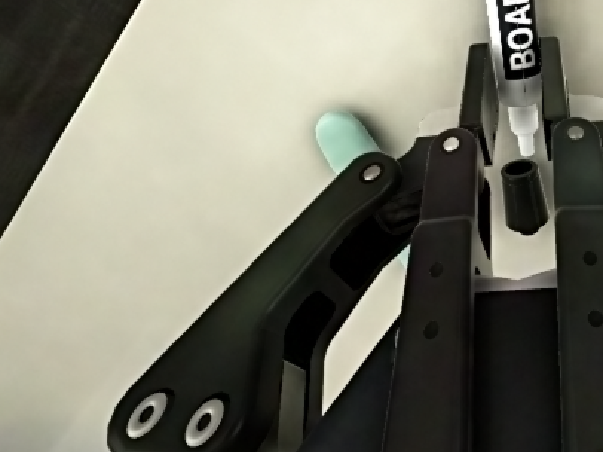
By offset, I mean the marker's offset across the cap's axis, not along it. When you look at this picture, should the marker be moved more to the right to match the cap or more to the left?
left

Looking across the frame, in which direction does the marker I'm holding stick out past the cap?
To the right.

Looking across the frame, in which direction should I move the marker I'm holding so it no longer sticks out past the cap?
To the left.

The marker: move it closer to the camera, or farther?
Farther

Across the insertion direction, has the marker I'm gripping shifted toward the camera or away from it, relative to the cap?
It has shifted toward the camera.

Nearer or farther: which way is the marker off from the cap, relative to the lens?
Nearer

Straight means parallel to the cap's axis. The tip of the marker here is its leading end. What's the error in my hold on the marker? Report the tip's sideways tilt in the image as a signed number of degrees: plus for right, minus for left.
-2.7°

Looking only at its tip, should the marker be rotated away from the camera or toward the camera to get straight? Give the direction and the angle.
Toward the camera, 5.1°

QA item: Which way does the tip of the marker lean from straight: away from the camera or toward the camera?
The tip leans 5.1° away from the camera.
